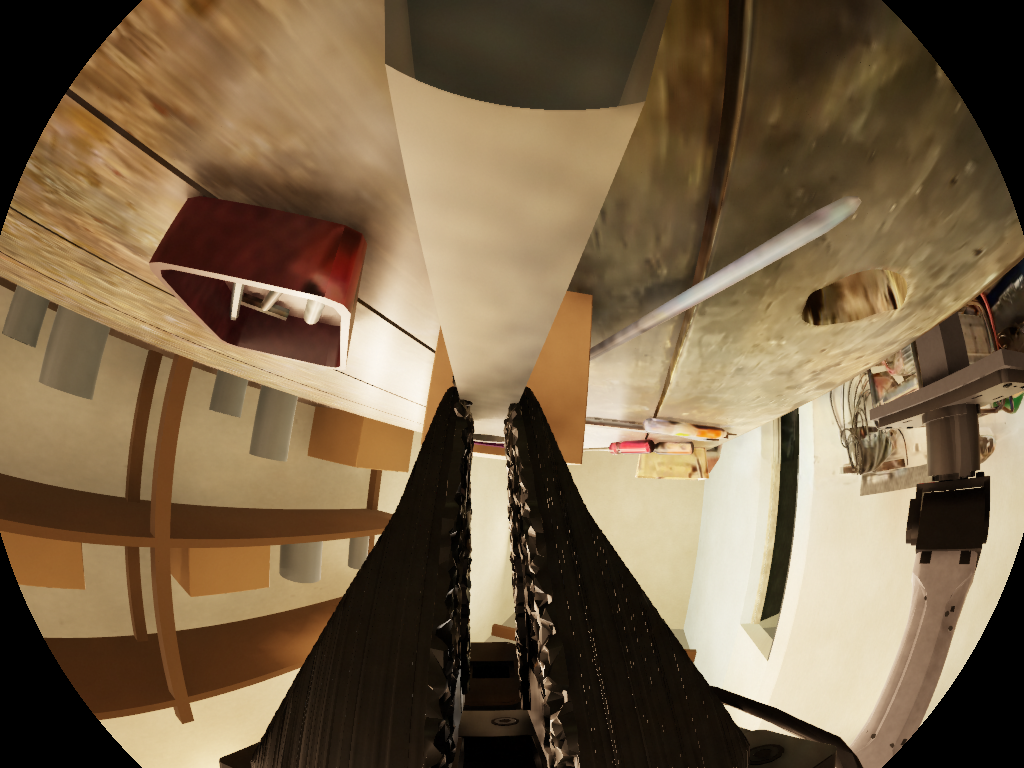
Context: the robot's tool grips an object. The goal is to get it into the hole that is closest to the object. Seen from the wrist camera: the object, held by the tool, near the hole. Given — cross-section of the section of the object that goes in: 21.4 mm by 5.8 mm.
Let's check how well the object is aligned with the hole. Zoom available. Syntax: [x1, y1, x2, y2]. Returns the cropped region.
[360, 310, 570, 520]
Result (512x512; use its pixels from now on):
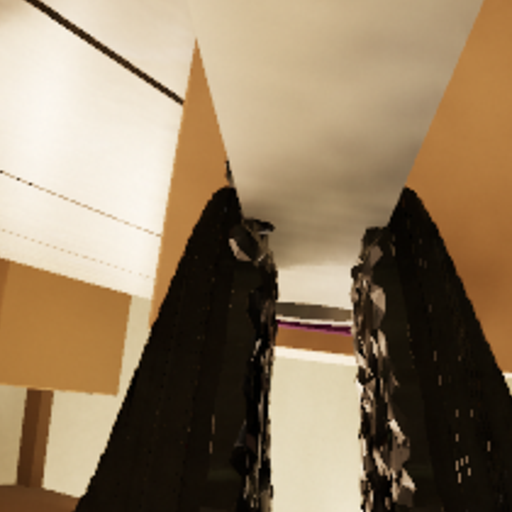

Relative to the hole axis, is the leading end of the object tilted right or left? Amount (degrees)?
0°

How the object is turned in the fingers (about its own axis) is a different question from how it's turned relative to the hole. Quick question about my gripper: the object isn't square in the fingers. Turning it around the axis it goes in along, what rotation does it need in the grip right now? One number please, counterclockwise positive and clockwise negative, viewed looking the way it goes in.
6°

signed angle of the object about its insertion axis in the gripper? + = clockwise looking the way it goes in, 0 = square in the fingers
+6°

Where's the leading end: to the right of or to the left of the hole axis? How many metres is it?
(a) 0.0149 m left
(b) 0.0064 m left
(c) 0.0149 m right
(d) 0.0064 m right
b

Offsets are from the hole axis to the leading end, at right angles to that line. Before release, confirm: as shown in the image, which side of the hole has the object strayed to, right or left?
Left

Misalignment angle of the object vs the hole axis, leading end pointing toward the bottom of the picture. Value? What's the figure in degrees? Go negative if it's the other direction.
3

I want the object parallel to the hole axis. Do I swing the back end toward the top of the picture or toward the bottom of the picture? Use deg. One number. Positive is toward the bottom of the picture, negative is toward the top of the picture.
3

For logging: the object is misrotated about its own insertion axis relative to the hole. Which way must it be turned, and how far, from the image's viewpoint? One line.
clockwise 2 degrees

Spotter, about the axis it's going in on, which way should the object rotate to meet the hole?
Clockwise

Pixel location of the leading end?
(309, 301)

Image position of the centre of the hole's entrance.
(354, 305)

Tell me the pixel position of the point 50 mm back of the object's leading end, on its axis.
(316, 213)

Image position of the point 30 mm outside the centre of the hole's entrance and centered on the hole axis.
(369, 282)

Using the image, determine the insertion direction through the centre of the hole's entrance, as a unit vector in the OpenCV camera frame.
[-0.07, 0.22, 0.97]

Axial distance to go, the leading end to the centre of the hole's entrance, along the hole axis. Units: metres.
Unclear from nearly end-on: about 0.0000 to 0.0080 m. A look from the side would settle it.

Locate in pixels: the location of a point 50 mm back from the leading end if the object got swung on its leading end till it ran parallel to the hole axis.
(311, 246)

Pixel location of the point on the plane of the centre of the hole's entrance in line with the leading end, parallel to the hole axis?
(309, 304)
